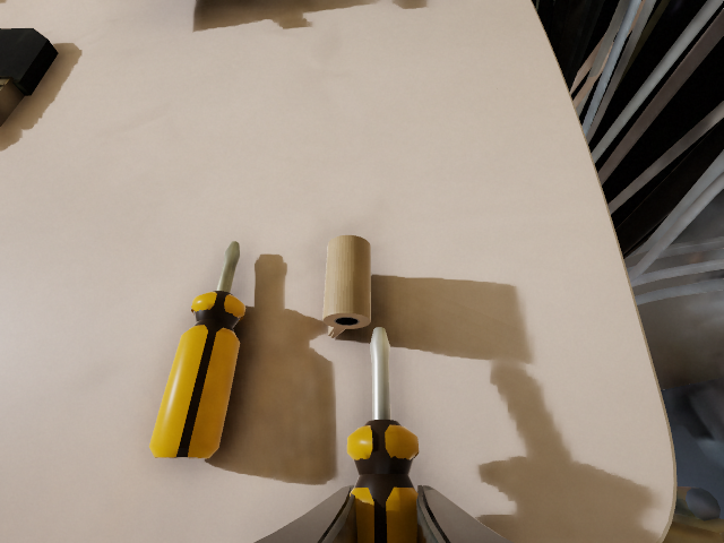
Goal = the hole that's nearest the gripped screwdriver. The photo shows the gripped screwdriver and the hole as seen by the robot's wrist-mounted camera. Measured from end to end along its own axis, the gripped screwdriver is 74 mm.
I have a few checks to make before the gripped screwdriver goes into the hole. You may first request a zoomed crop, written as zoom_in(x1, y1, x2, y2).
zoom_in(320, 270, 480, 430)
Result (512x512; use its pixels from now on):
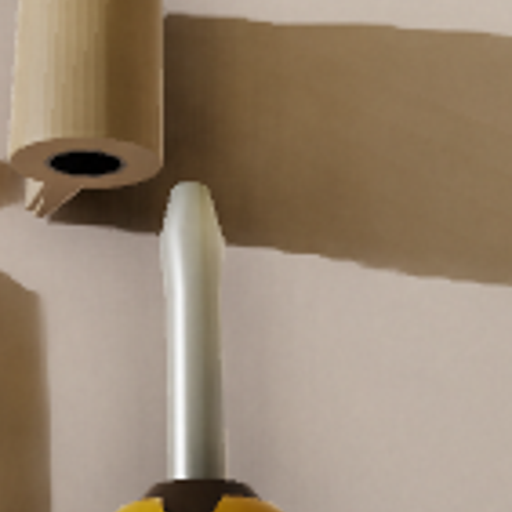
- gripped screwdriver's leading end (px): (190, 189)
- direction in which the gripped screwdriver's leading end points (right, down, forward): [0.00, -0.82, 0.57]
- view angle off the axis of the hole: 71°
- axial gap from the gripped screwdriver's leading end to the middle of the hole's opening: 3 mm
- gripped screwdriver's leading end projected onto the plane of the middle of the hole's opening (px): (189, 161)
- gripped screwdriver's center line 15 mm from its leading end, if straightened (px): (193, 365)
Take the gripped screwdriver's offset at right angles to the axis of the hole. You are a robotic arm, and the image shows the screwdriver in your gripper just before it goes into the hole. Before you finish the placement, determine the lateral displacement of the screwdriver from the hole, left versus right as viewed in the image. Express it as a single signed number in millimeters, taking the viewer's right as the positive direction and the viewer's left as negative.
+9 mm
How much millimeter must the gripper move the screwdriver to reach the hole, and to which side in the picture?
9 mm to the left
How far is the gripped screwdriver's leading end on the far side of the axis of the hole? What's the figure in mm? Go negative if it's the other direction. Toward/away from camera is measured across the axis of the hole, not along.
-1
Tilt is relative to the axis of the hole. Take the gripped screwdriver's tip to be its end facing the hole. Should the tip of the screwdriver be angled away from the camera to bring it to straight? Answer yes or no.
no
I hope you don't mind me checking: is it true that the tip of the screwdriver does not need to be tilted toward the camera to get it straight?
No
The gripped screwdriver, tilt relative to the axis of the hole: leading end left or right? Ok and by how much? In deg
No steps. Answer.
0°
